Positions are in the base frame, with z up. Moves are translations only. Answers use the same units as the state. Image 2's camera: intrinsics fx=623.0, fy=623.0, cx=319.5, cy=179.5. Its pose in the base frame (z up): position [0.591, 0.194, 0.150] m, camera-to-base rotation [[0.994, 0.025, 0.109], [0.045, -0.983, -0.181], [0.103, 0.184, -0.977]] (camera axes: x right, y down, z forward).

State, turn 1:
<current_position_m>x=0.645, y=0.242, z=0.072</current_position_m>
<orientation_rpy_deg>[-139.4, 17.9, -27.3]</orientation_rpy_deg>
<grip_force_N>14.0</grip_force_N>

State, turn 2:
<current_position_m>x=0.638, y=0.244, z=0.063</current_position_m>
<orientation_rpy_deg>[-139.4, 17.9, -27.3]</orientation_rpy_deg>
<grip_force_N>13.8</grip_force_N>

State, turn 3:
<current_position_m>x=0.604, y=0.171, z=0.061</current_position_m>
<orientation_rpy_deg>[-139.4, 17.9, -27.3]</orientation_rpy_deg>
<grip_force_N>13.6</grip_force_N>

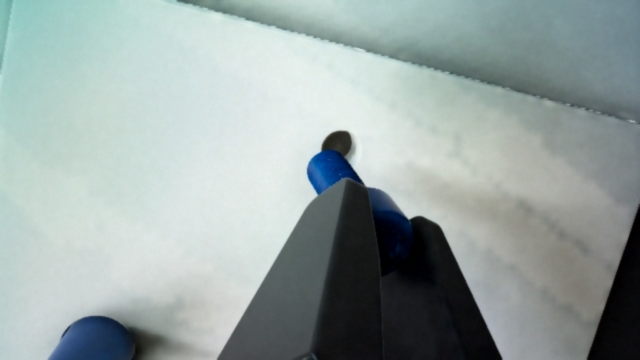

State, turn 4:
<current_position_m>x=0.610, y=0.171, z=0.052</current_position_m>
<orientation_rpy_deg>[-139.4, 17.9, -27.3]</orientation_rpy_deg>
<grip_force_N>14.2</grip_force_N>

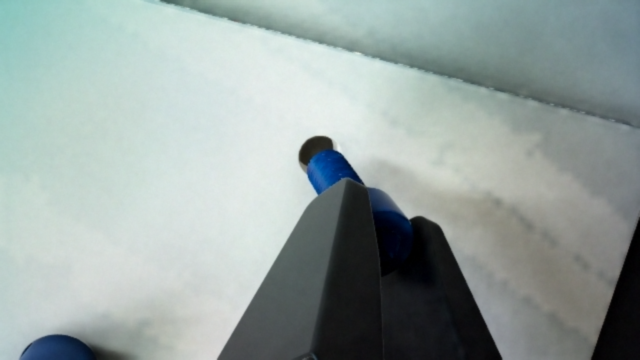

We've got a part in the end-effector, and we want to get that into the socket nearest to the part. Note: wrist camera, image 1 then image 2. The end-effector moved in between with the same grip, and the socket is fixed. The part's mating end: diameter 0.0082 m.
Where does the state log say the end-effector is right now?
x=0.610, y=0.171, z=0.052
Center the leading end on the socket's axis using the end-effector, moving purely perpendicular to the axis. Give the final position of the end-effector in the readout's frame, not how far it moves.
x=0.610, y=0.171, z=0.052
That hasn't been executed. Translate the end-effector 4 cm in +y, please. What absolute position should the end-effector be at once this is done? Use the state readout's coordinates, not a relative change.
x=0.610, y=0.211, z=0.052
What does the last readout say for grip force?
14.2 N
